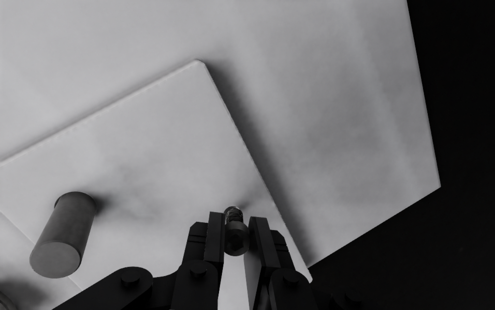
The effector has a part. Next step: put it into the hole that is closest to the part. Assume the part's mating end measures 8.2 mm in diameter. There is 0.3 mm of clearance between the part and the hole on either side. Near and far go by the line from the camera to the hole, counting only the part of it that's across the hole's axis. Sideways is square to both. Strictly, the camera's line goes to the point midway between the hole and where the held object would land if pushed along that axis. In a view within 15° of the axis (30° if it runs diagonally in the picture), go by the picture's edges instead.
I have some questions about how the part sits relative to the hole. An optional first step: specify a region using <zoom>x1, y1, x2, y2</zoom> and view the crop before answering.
<zoom>200, 160, 300, 260</zoom>
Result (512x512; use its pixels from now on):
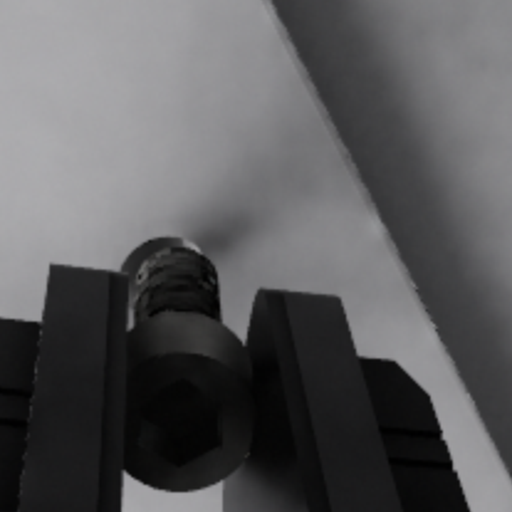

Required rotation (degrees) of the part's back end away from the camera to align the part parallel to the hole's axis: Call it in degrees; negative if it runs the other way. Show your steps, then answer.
Leading end at x=177, y=283
20 mm back along its center line: x=179, y=377
If it were straight, that would be at x=233, y=401
The difference has a component of 40.5 px closer to the camera
At about 9.29 px/mm, that's 40.5 / 9.29 = 4.4 mm
Its back end leans asin(4.4 / 20) = 13° that way, so its leading end points farther from the camera
=> 13

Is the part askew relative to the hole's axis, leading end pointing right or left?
Right

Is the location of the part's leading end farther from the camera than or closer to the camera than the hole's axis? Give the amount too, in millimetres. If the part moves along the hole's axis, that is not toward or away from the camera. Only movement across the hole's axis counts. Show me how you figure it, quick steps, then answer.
Leading end at x=177, y=283, hole at x=163, y=277
Gap along the axis ≈ 5.8 mm
Pushed straight in, it lands at x=162, y=253
Its miss has a component of 21.4 px closer to the camera
Scale that way ≈ 8.26 px/mm
Offset = 21.4 / 8.26 = 2.6 mm
=> Closer, 2.6 mm

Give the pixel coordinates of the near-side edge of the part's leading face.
x=161, y=246

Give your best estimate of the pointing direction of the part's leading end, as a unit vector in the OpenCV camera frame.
[-0.05, -0.22, 0.97]

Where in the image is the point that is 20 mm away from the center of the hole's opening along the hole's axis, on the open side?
x=215, y=389
